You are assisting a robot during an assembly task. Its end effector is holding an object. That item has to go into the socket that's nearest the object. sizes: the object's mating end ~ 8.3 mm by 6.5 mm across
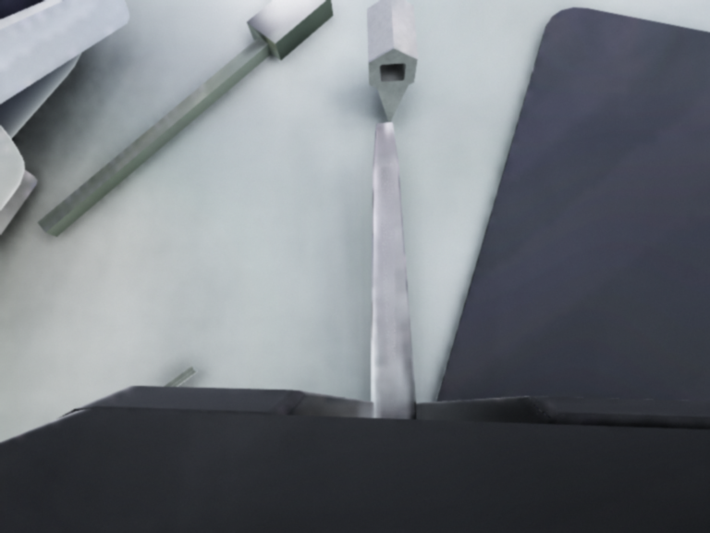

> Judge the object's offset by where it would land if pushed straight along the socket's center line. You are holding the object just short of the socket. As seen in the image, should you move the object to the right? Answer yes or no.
Yes

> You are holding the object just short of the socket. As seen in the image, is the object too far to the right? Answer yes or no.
No

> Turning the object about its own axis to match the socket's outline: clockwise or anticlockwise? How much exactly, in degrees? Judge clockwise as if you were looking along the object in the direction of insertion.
Clockwise, 4°

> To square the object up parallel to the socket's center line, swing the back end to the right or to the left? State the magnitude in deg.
0°

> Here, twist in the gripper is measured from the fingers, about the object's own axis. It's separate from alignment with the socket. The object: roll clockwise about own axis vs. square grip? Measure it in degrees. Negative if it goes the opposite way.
-2

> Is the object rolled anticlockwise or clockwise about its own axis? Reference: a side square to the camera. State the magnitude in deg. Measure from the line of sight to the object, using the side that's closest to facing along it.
Anticlockwise, 1°

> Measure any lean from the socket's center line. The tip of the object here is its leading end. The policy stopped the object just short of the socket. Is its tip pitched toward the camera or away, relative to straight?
Its tip is pitched toward the camera.

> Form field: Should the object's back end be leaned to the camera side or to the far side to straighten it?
The back end should be leaned 3° to the camera side.
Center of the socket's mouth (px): [392, 72]
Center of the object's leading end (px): [384, 127]
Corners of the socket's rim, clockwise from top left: [379, 64], [405, 63], [404, 80], [379, 81]
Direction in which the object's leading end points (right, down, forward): [-0.01, -0.98, 0.21]
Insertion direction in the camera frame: [-0.01, -0.97, 0.25]
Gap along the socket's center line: 22.8 mm
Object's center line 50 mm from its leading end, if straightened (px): [390, 265]
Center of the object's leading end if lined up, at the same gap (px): [395, 126]
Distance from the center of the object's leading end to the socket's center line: 3.6 mm
